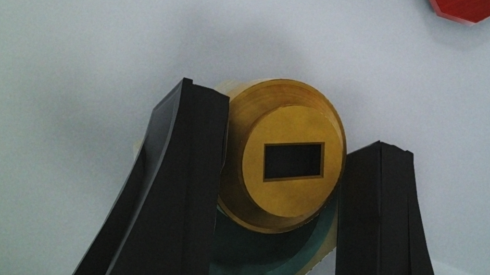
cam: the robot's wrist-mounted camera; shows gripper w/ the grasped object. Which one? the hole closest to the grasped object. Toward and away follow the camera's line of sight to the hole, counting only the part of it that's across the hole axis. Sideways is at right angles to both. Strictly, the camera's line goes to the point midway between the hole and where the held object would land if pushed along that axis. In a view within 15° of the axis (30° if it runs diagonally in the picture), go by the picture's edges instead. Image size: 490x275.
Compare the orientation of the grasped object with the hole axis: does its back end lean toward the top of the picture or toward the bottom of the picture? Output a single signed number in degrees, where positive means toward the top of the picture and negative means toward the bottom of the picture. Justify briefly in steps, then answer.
Leading end at [267, 151]
10 mm back along its center line: [283, 157]
If it were straight, that would be at [282, 158]
The difference has a component of 1.4 px toward the top of the picture
At about 3.66 px/mm, that's 1.4 / 3.66 = 0.4 mm
Its back end leans asin(0.4 / 10) = 2° that way, so its leading end points toward the bottom of the picture
Answer: 2

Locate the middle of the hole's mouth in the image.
[257, 202]

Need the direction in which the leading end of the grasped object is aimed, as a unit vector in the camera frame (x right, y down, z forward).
[-0.47, -0.06, 0.88]

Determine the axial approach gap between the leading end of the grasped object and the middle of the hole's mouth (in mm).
1.9 mm

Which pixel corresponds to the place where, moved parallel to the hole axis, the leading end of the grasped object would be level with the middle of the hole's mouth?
[265, 150]

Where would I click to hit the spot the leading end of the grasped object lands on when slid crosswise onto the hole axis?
[259, 204]

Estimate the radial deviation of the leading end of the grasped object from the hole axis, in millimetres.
15.7 mm
